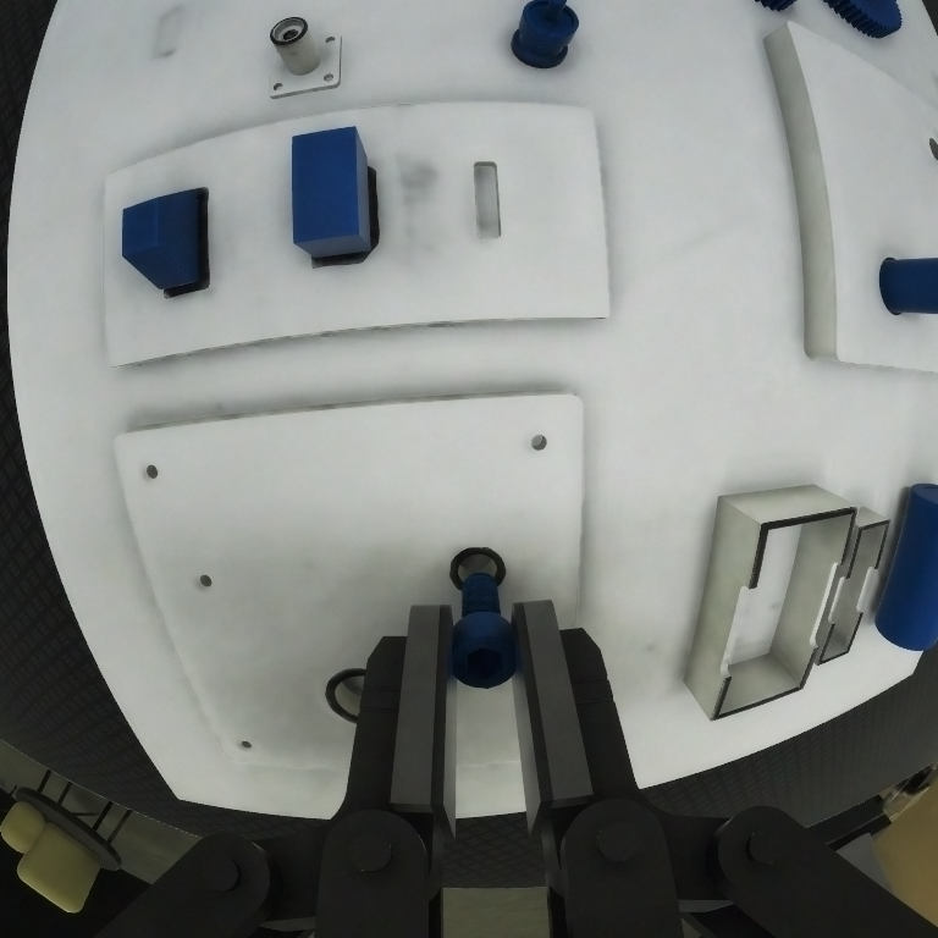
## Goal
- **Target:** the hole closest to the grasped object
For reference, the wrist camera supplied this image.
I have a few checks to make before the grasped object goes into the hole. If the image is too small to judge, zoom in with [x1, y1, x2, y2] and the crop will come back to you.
[410, 540, 550, 680]
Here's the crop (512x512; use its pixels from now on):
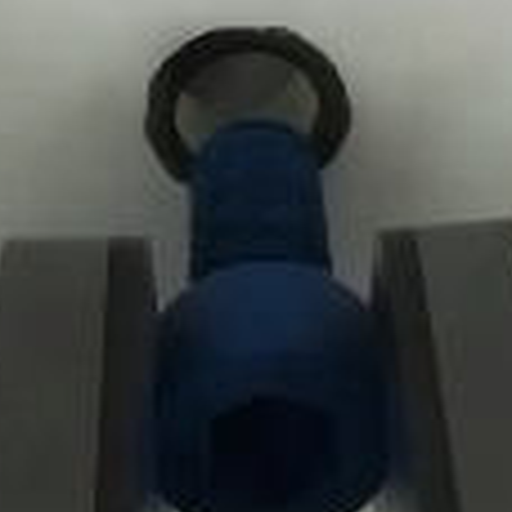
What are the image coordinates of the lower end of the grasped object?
x=255, y=170
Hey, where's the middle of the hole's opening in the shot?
x=247, y=115
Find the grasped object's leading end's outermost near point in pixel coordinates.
x=244, y=115
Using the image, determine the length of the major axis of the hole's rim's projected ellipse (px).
144 px
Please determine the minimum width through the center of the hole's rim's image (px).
123 px
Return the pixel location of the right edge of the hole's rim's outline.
x=318, y=102
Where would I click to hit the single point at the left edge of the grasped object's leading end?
x=191, y=180
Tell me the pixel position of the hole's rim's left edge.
x=176, y=128
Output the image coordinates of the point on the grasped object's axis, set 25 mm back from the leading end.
x=269, y=416
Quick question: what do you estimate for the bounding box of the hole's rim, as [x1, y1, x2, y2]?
[175, 51, 318, 176]
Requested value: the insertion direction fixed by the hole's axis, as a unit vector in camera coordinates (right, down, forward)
[-0.07, -0.27, 0.96]
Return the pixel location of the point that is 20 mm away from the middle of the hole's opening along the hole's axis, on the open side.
x=282, y=295
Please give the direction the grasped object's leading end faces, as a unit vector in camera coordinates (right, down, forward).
[-0.01, -0.26, 0.97]
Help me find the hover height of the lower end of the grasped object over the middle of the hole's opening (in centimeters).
0.2 cm
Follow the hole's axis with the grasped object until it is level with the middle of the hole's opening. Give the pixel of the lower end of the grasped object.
x=251, y=153
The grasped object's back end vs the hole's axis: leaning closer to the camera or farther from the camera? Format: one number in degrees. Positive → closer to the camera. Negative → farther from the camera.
1
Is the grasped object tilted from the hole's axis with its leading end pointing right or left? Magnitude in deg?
right, 4 deg
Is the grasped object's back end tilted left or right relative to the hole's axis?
left
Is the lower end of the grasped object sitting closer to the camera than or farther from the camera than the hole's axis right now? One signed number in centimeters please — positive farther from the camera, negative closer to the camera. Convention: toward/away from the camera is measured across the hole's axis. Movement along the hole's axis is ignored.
0.3
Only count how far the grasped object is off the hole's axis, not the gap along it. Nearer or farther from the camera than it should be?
farther
